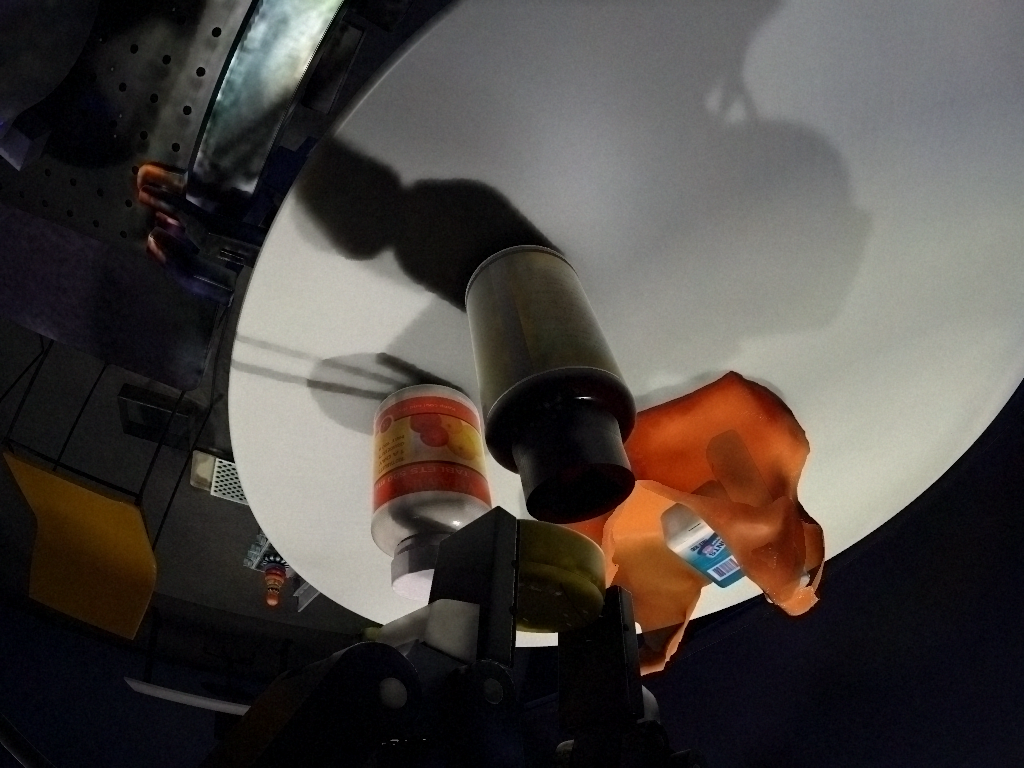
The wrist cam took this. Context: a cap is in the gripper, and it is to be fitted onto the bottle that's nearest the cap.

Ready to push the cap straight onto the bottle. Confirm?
No. Tilt the cap's rear end 17 deg right and 6 deg away from the camera, pivoting on its leading end. Shift the cap 17.8 mm right and 3.5 mm away from the camera. Then slide it straight on.
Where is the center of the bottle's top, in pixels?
[581, 496]
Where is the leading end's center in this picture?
[530, 558]
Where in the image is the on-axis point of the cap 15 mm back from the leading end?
[522, 609]
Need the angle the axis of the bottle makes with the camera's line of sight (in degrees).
61 deg
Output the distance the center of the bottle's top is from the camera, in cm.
14.3 cm
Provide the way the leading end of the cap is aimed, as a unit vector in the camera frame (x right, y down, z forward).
[0.15, -0.67, 0.73]
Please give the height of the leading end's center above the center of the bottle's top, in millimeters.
16.9 mm
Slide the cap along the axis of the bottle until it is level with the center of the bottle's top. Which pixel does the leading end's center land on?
[520, 504]
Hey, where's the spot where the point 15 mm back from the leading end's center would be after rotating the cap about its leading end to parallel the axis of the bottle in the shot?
[540, 609]
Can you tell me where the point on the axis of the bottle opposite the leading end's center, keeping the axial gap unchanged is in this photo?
[595, 547]
